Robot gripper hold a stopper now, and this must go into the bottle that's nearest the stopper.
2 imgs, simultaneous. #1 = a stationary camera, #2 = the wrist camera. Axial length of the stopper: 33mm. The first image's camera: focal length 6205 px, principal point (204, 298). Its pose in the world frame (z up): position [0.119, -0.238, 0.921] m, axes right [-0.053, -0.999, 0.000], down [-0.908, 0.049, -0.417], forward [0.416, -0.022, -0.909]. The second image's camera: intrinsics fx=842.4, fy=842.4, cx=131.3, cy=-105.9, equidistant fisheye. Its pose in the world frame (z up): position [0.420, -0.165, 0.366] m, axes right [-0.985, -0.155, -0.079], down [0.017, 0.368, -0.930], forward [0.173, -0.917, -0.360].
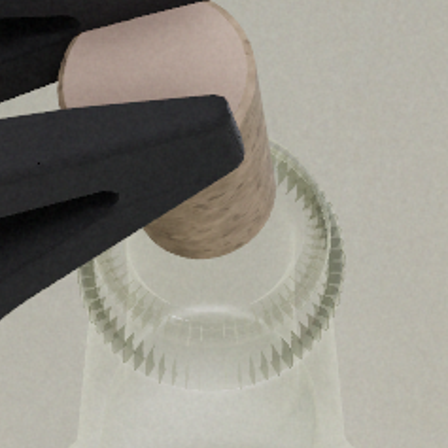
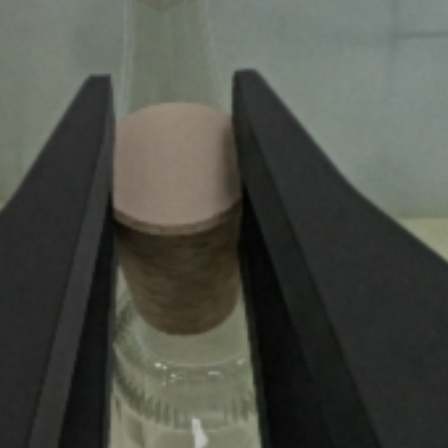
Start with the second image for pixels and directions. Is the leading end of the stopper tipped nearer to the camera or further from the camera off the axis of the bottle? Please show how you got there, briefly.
Leading end at (186, 293)
30 mm back along its center line: (176, 176)
If it were straight, that would be at (177, 149)
The difference has a component of 24.7 px nearer to the camera
At about 4.67 px/mm, that's 24.7 / 4.67 = 5.3 mm
Its back end leans asin(5.3 / 30) = 10° that way, so its leading end points further from the camera
So: further
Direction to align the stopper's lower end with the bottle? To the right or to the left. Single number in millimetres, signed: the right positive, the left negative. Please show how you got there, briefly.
Leading end at (186, 293), bottle at (197, 310)
Gap along the axis ≈ 4.6 mm
Pushed straight in, it lands at (187, 311)
Its miss has a component of 10.0 px to the left
Scale that way ≈ 6.23 px/mm
Offset = 10.0 / 6.23 = 1.6 mm
So: +1.6
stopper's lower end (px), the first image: (206, 196)
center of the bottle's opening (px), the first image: (210, 225)
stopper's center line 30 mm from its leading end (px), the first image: (160, 90)
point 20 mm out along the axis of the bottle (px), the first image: (210, 150)
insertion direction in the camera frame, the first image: [0.00, 0.42, 0.91]
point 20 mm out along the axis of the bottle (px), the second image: (192, 223)
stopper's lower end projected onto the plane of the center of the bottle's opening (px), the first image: (206, 213)
